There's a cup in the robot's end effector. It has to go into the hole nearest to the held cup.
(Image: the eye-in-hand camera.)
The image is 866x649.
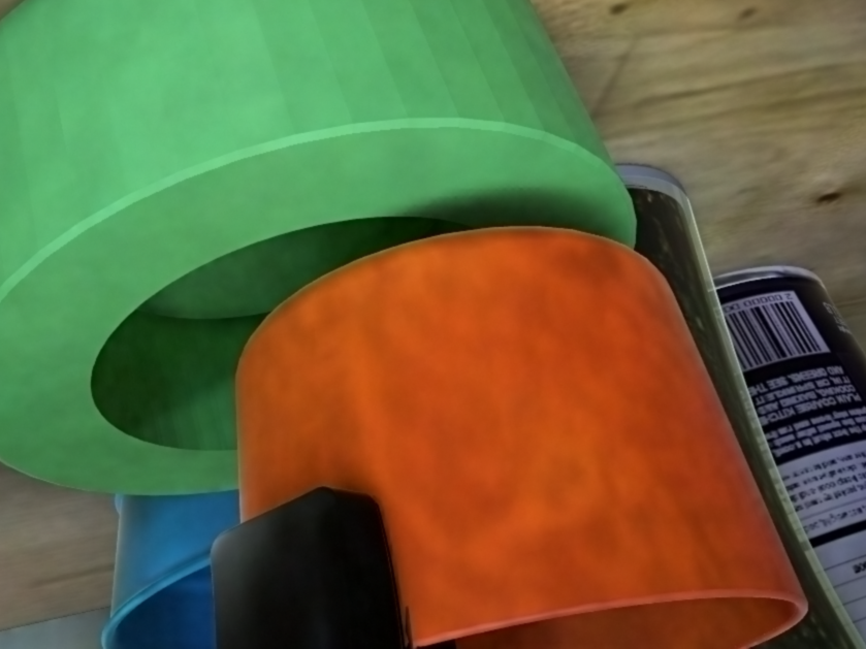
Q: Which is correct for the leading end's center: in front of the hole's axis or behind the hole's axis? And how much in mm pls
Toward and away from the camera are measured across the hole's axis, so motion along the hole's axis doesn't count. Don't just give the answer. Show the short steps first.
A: Leading end at (447,327), hole at (313,349)
Gap along the axis ≈ 7.2 mm
Pushed straight in, it lands at (432,288)
Its miss has a component of 20.0 px toward the viewer
Scale that way ≈ 2.9 px/mm
Offset = 20.0 / 2.9 = 6.9 mm
Final answer: in front, 6.9 mm

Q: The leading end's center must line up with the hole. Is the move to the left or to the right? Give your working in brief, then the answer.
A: Leading end at (447,327), hole at (313,349)
Gap along the axis ≈ 7.2 mm
Pushed straight in, it lands at (432,288)
Its miss has a component of 132.4 px to the right
Scale that way ≈ 6.31 px/mm
Offset = 132.4 / 6.31 = 21.0 mm
Final answer: left

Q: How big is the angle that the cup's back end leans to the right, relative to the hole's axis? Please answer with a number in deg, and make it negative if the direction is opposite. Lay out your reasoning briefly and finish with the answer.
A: Leading end at (447,327)
30 mm back along its center line: (491,518)
If it were straight, that would be at (516,511)
The difference has a component of 25.8 px to the left
At about 7.2 px/mm, that's 25.8 / 7.2 = 3.6 mm
Its back end leans asin(3.6 / 30) = 7° that way, so its leading end points to the right
Final answer: -7

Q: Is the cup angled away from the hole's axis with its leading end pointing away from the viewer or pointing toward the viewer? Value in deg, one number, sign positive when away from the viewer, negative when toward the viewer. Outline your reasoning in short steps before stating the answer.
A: If it were straight, the cup would be seen about 64° from end-on
It's seen about 65° from end-on
Its back end leans 65 - 64 = 1° away from the viewer, so its leading end points toward the viewer
Final answer: -1

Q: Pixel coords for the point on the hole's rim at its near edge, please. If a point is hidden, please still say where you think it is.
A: (262,240)

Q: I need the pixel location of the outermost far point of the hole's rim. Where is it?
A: (349,426)

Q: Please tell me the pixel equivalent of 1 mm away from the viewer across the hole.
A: 2.8

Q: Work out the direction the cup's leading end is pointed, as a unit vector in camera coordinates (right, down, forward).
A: [-0.16, -0.86, 0.49]

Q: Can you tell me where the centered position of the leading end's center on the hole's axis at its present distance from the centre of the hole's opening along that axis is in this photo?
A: (325,388)

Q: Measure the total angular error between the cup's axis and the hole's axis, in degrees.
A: 7 degrees
